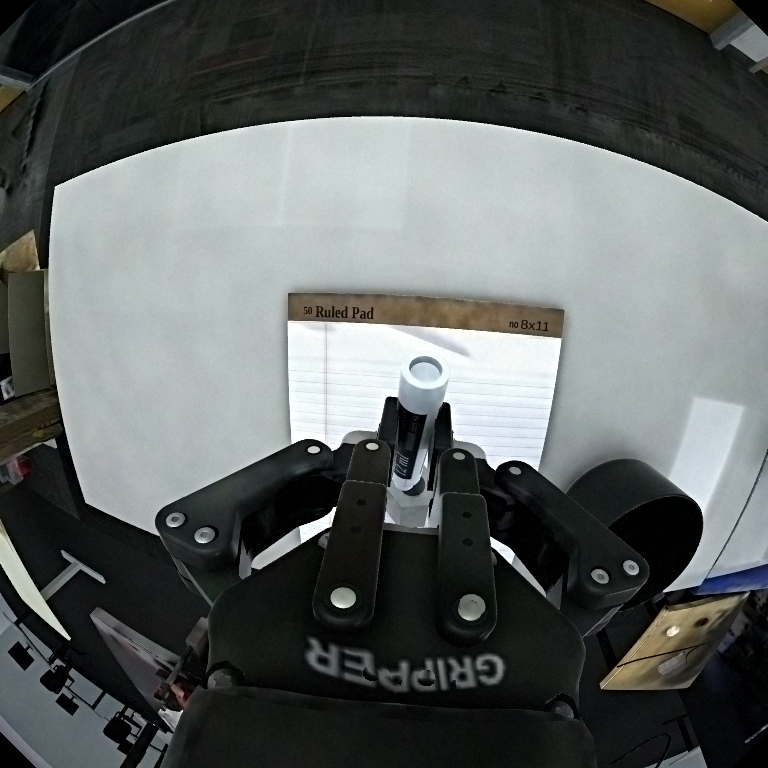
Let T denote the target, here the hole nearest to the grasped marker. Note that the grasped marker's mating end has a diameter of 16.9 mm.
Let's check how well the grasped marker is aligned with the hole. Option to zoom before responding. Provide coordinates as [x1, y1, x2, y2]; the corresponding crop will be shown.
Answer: [290, 410, 470, 590]
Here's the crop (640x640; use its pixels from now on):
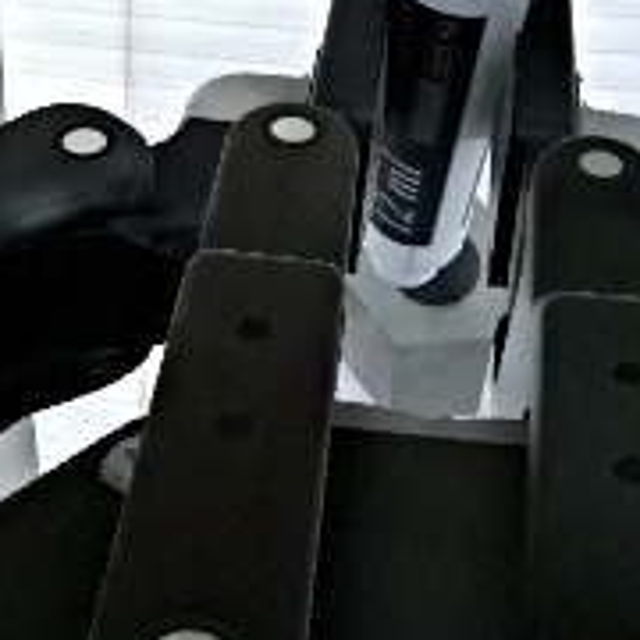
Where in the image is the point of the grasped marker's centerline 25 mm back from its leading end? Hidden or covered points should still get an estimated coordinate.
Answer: (418, 192)
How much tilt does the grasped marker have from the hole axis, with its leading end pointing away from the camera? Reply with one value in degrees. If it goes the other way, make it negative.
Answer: 6.4
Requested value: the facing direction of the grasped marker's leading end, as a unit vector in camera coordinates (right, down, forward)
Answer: [-0.02, 0.61, 0.80]
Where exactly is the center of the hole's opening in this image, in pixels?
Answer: (435, 265)
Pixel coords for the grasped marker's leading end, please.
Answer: (406, 254)
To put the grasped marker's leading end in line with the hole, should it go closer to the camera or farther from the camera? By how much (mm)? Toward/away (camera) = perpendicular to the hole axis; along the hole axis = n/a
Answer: 16.4 mm farther
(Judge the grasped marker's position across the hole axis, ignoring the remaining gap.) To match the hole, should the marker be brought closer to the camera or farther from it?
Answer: Farther
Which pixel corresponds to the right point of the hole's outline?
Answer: (481, 268)
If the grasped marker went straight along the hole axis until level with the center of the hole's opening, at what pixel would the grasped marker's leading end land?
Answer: (400, 337)
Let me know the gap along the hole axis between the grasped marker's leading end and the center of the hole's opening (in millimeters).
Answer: 34.0
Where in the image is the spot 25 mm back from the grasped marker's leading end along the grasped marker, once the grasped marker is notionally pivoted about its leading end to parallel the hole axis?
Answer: (411, 175)
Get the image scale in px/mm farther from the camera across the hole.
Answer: 4.5
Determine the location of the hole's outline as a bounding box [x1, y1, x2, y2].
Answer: [389, 225, 481, 306]
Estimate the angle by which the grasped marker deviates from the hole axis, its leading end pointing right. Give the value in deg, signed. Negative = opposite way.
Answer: -3.0
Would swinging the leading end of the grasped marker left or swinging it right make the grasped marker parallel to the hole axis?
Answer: right
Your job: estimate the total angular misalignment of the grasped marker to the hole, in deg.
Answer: 7.1
